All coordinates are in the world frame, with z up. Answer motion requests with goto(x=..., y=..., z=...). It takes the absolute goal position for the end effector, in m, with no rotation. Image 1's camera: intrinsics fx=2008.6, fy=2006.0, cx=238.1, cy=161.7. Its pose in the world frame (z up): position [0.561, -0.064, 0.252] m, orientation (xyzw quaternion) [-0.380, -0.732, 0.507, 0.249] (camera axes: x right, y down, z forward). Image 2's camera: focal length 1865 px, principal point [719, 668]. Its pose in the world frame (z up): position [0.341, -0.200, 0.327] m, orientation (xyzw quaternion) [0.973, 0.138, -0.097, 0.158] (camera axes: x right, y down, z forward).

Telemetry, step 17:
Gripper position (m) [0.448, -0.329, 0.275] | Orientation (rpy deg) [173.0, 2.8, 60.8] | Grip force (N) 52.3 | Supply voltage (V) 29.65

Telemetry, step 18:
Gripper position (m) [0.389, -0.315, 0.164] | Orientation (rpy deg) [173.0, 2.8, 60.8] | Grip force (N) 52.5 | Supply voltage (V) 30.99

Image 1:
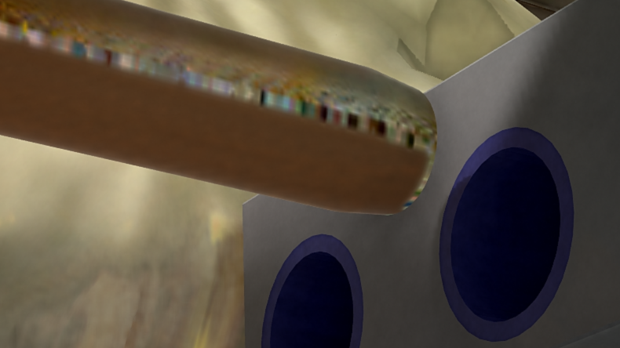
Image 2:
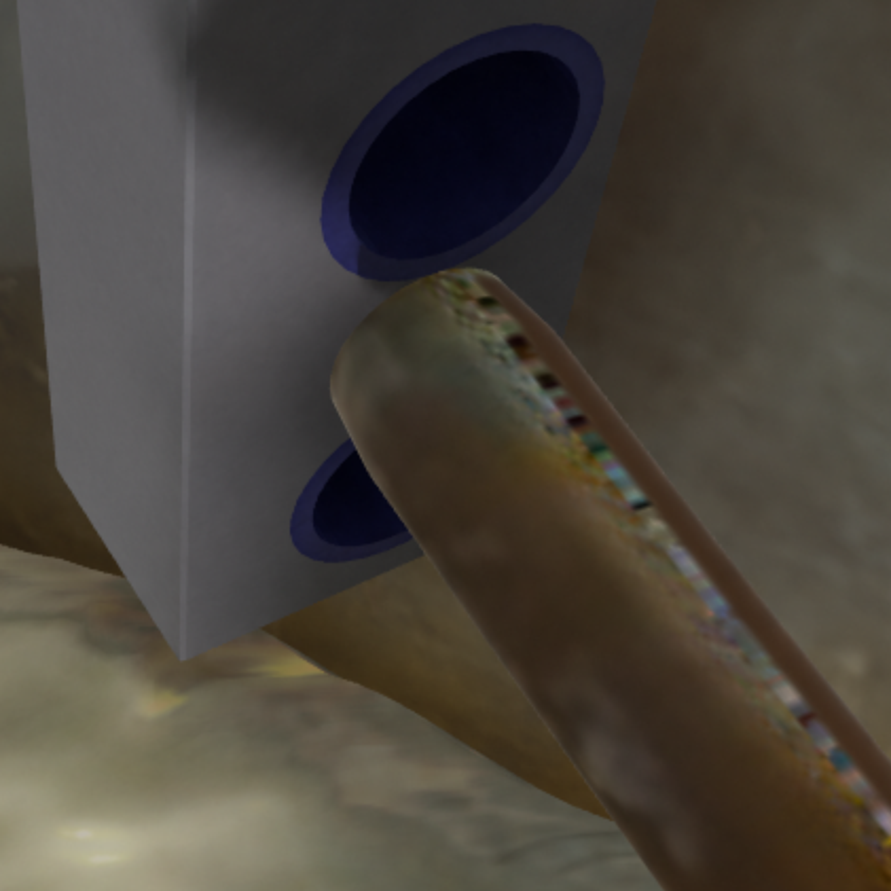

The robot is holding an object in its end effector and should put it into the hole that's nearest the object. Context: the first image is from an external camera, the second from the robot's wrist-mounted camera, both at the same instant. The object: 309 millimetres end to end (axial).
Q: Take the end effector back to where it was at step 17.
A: goto(x=0.448, y=-0.329, z=0.275)

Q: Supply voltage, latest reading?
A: 30.99 V

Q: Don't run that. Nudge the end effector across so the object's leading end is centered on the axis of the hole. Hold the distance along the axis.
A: goto(x=0.400, y=-0.302, z=0.157)

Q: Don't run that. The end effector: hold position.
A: goto(x=0.389, y=-0.315, z=0.164)
